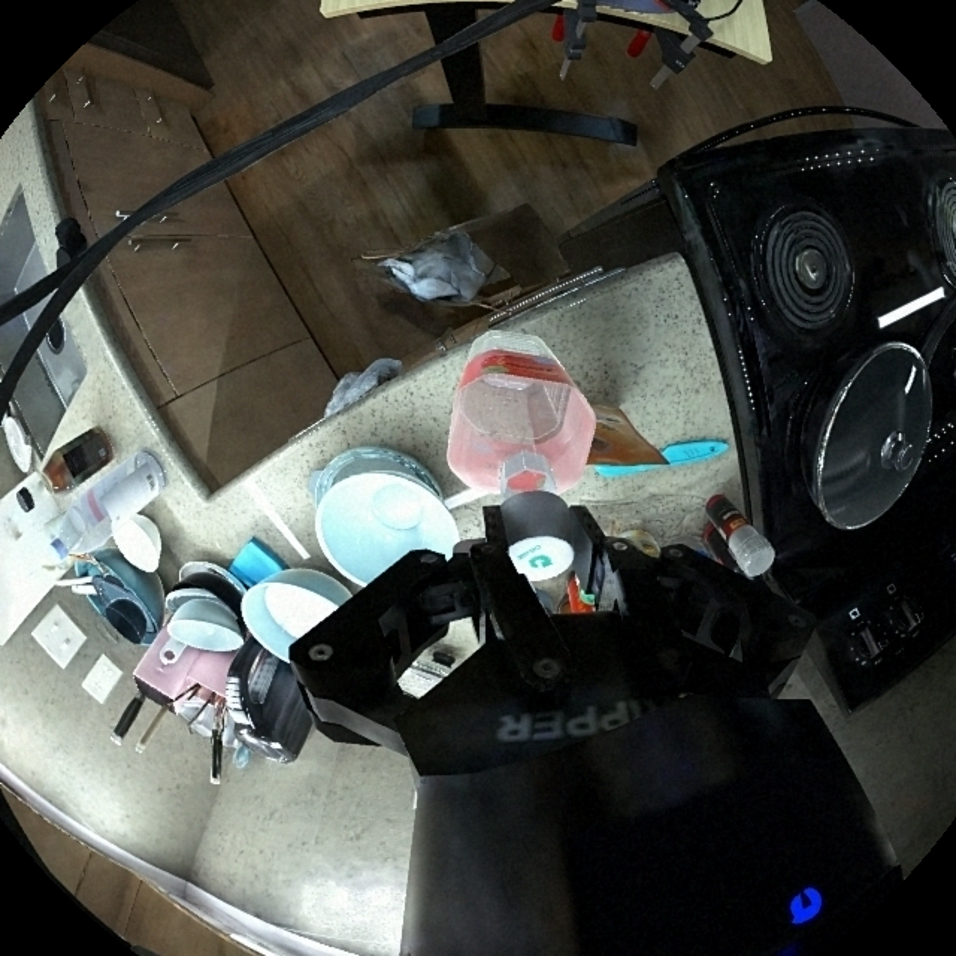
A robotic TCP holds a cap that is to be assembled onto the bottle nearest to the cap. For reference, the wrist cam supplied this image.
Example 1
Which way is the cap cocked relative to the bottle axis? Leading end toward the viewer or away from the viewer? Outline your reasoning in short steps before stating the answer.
If it were straight, the cap would be seen about 34° from end-on
It's seen about 47° from end-on
Its back end leans 47 - 34 = 13° away from the viewer, so its leading end points toward the viewer
Answer: Toward
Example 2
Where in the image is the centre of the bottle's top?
(528, 493)
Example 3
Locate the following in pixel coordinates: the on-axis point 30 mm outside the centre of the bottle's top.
(533, 529)
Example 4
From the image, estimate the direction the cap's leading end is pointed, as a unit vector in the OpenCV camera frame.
[-0.01, -0.65, 0.76]
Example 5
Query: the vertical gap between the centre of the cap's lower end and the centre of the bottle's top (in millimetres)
20.8
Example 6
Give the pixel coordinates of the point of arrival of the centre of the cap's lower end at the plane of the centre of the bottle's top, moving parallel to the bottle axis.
(528, 493)
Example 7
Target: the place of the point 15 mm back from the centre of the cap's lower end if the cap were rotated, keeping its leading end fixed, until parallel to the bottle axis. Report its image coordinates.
(534, 538)
